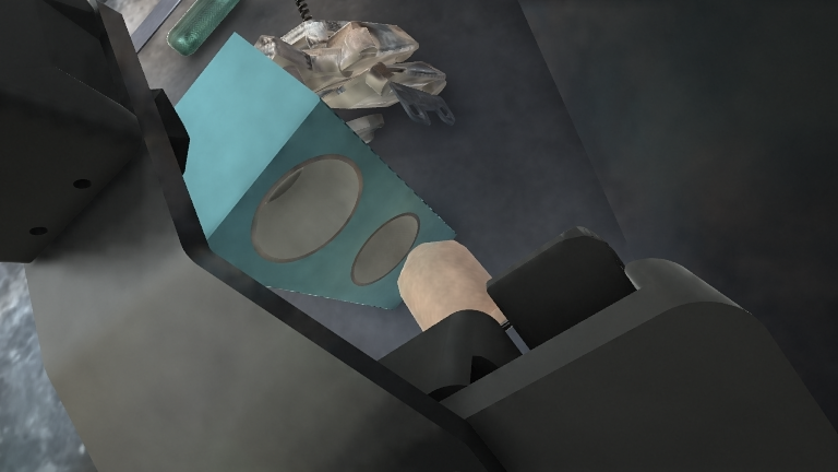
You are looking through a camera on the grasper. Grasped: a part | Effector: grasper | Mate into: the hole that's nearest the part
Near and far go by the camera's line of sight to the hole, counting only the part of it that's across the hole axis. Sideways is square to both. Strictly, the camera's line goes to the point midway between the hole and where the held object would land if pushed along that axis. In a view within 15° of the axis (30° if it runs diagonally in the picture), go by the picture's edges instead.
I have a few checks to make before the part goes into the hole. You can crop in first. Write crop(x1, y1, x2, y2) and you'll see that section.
crop(310, 120, 530, 340)
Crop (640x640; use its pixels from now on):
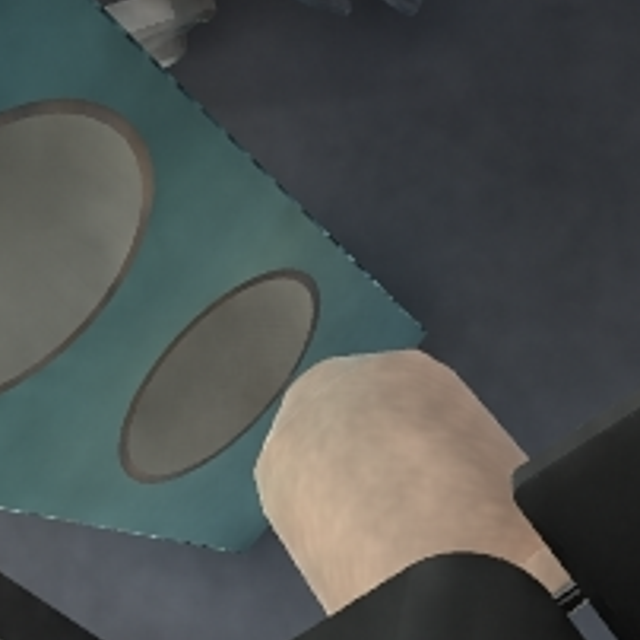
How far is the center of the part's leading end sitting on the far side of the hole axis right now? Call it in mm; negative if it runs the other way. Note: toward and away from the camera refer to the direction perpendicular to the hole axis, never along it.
0.5
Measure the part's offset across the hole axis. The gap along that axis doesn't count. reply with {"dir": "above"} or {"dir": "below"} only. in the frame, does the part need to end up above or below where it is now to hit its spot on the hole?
{"dir": "below"}
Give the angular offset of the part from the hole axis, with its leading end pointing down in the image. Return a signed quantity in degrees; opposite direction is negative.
-12
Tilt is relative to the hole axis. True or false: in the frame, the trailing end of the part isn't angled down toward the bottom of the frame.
False
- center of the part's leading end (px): (313, 380)
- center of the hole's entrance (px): (224, 379)
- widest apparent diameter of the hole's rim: 247 px
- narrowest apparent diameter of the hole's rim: 106 px
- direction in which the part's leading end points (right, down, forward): [-0.56, -0.75, 0.35]
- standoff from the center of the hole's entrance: 9.6 mm
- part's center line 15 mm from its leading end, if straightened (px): (395, 452)
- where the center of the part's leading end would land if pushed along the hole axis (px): (264, 337)
